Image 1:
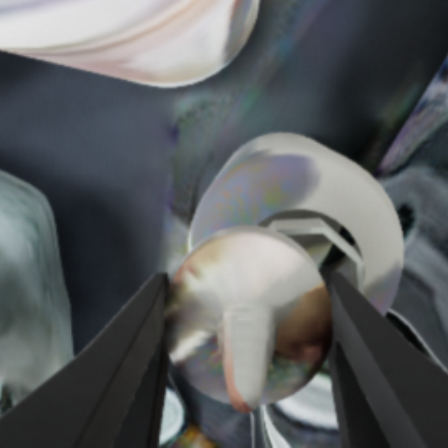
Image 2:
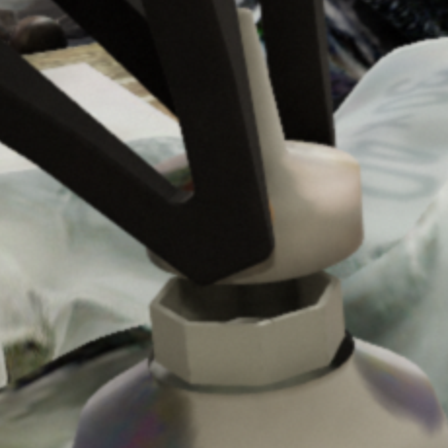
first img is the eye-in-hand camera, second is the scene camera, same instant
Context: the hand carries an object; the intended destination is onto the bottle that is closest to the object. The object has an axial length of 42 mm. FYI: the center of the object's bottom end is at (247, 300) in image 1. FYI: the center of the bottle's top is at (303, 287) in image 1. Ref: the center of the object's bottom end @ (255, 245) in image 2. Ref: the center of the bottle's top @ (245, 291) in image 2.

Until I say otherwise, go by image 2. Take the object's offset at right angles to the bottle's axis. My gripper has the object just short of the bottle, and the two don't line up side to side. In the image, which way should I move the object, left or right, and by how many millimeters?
Left, 2.5 mm
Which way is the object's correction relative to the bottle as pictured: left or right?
Left
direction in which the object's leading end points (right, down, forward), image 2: [0.05, 0.93, 0.35]
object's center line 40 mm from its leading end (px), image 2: (238, 17)
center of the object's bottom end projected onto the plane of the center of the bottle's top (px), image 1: (248, 295)
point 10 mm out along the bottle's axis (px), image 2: (239, 233)
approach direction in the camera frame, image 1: [0.06, -0.08, 1.00]
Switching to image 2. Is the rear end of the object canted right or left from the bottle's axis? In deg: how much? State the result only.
right, 1°
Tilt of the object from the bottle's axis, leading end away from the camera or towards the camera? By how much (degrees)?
away, 1°
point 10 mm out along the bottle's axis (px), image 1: (307, 304)
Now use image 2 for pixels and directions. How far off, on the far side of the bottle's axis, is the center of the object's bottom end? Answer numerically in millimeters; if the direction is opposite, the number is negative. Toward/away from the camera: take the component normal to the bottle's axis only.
13.6
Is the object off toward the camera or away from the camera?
away from the camera
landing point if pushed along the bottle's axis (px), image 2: (257, 261)
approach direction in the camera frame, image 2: [0.08, 0.94, 0.33]
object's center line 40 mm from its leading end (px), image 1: (245, 395)
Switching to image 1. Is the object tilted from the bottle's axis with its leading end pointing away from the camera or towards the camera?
away
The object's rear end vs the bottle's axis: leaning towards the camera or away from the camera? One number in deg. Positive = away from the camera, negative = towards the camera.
-2
